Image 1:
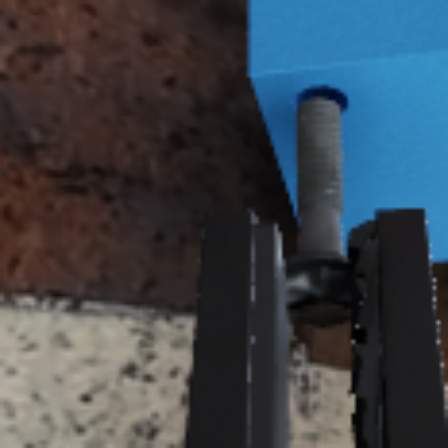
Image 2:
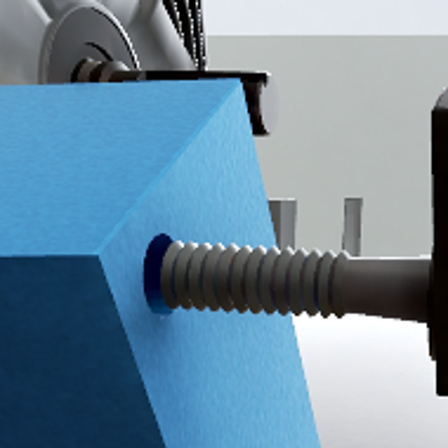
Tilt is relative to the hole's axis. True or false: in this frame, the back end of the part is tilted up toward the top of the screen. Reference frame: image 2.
False
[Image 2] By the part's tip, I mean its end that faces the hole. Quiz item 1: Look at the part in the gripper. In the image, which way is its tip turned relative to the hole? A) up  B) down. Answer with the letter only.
A
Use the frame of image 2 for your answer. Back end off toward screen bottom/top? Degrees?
Toward screen bottom, 3.7°
